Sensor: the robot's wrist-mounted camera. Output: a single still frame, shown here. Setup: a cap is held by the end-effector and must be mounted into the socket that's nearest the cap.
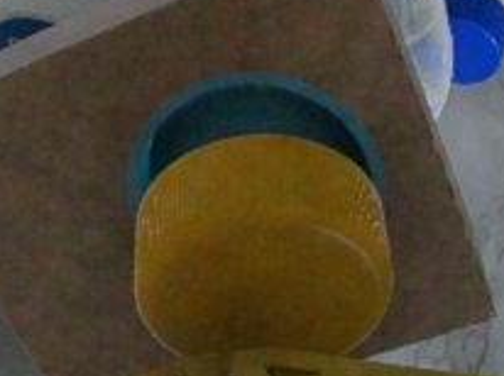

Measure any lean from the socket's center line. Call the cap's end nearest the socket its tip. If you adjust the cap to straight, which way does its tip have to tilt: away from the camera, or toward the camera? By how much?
Away from the camera, 13.2 degrees
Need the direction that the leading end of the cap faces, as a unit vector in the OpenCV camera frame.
[-0.05, -0.63, 0.78]
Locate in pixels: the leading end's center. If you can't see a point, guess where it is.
[260, 231]
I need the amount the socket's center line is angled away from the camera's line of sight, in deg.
27.3
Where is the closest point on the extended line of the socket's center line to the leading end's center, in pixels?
[244, 245]
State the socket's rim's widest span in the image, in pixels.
235
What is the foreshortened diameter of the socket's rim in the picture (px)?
209
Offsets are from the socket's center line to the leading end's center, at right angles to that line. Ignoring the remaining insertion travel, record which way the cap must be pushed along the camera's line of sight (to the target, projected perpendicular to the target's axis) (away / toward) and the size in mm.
Away, 2.3 mm
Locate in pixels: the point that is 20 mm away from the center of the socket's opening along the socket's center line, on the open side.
[239, 272]
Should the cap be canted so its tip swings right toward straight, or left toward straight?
Right
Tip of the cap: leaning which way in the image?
Left
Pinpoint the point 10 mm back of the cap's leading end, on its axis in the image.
[264, 291]
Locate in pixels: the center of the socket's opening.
[254, 196]
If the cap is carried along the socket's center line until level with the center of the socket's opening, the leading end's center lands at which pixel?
[268, 183]
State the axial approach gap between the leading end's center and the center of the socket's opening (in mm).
13.6
